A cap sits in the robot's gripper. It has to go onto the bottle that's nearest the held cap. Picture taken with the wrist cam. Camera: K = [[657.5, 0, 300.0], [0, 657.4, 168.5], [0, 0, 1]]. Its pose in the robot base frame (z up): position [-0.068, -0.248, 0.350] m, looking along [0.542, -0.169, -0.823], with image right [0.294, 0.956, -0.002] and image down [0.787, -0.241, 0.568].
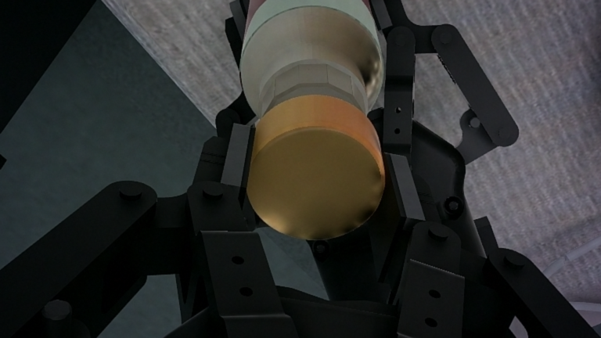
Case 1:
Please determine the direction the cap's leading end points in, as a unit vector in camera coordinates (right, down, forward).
[0.00, -0.53, 0.85]
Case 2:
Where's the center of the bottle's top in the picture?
(314, 130)
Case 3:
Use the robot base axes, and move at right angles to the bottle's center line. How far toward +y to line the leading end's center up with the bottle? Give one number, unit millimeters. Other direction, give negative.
+0.3
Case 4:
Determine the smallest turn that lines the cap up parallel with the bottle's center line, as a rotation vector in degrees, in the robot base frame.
[1, 3, 0]
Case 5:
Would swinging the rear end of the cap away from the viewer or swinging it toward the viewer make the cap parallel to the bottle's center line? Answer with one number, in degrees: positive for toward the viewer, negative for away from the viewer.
-3
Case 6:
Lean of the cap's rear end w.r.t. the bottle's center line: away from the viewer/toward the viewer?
Toward
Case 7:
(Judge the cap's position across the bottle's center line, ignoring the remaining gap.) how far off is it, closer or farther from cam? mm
farther, 0.7 mm
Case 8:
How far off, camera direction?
0.7 mm too far from the camera.
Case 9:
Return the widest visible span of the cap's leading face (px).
131 px
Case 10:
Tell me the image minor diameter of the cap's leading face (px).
113 px
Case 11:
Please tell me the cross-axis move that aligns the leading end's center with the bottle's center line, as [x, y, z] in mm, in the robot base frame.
[-0.6, 0.3, 0.0]
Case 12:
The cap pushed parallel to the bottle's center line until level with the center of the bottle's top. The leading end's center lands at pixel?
(313, 132)
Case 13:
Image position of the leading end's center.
(314, 154)
